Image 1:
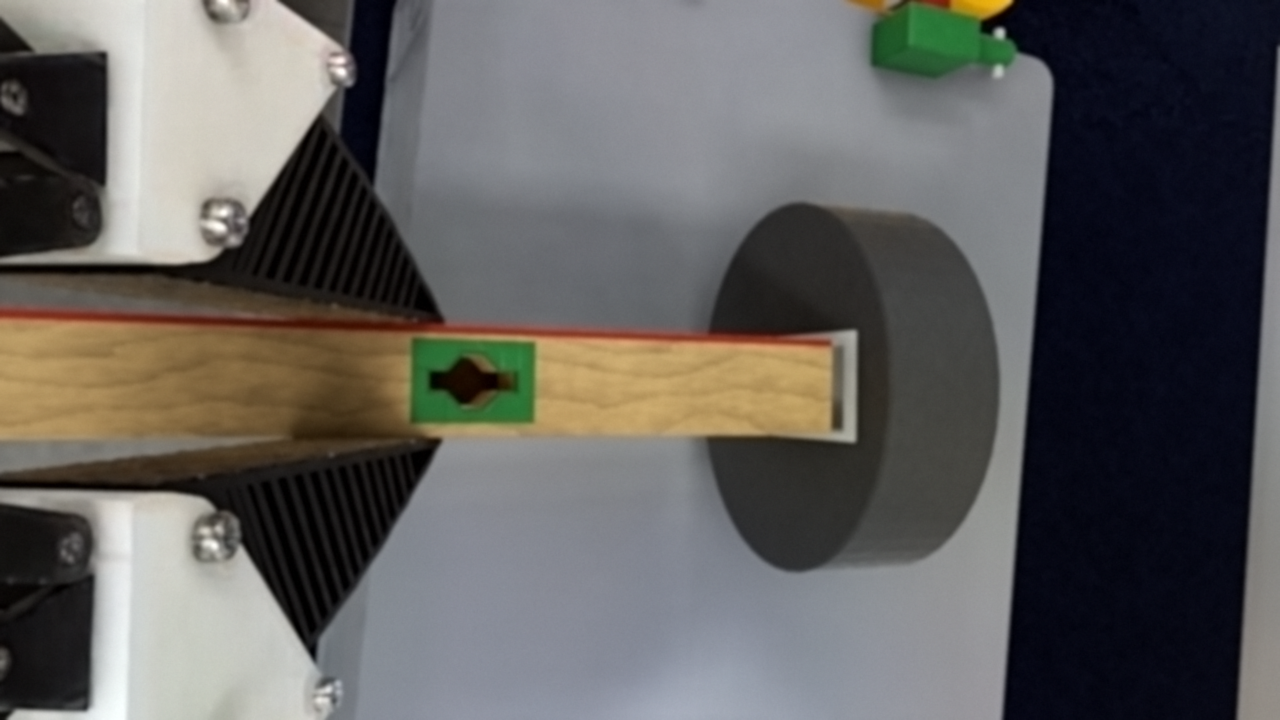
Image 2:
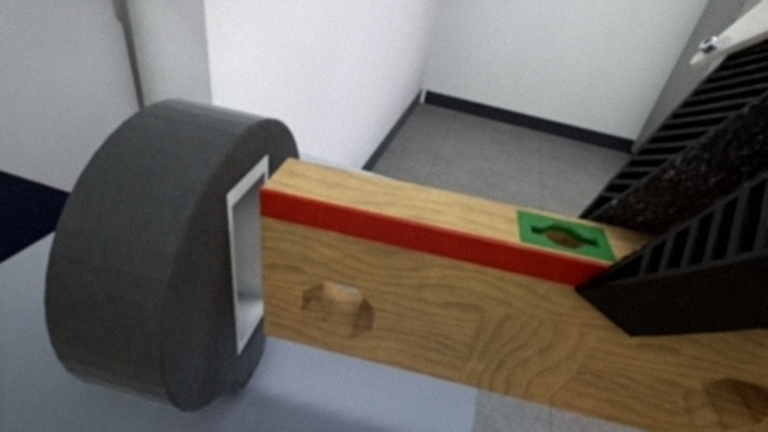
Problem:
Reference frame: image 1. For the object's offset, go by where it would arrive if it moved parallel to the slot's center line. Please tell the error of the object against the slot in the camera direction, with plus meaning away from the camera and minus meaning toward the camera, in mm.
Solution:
-9 mm
